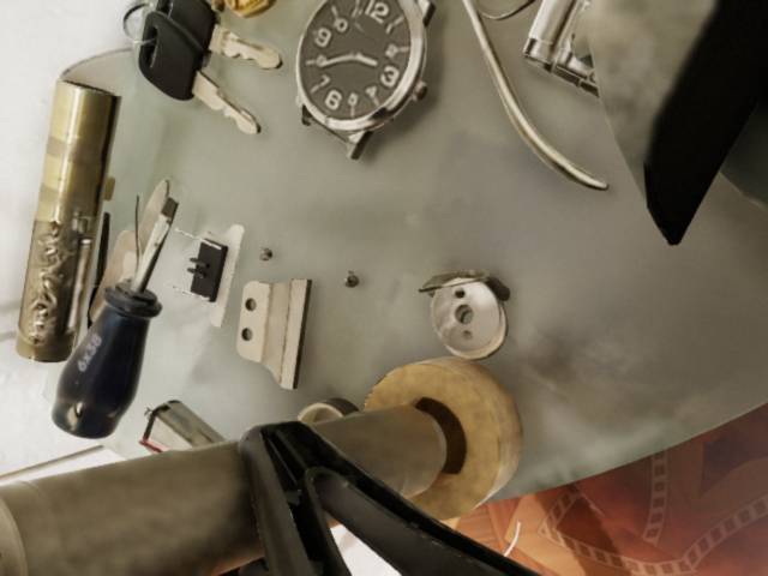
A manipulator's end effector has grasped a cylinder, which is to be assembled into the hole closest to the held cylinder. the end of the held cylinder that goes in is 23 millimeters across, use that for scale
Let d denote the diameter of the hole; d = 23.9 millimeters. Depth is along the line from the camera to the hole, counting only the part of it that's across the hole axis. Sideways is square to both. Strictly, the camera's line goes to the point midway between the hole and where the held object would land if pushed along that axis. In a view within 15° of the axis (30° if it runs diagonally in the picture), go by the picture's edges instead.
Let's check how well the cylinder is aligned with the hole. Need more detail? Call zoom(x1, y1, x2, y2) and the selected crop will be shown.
zoom(170, 136, 610, 576)
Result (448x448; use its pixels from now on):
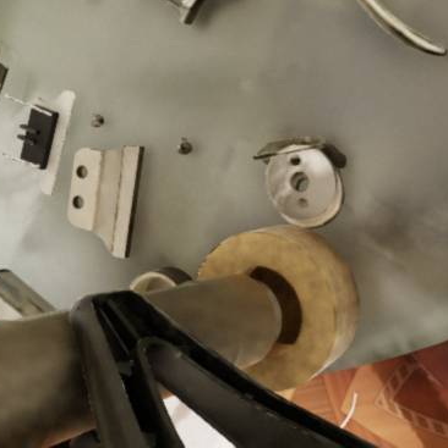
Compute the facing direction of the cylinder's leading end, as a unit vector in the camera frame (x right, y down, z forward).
[0.59, 0.02, 0.81]
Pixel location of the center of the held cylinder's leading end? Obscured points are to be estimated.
(251, 314)
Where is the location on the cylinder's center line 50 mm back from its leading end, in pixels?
(112, 357)
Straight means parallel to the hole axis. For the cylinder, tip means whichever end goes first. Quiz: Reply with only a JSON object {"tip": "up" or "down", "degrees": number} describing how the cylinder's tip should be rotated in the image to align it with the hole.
{"tip": "up", "degrees": 4}
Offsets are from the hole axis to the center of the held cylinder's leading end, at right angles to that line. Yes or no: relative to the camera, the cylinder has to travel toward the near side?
Yes
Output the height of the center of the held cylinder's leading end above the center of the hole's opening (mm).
1.3 mm
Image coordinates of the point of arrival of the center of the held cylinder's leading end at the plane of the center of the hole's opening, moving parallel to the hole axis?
(253, 313)
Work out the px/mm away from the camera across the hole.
3.3
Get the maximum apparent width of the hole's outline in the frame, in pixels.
94 px
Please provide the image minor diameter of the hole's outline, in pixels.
79 px
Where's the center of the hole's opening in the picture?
(259, 311)
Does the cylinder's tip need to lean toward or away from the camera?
It needs to lean away from the camera.
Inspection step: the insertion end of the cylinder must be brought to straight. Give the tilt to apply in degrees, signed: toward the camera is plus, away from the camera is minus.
-4°
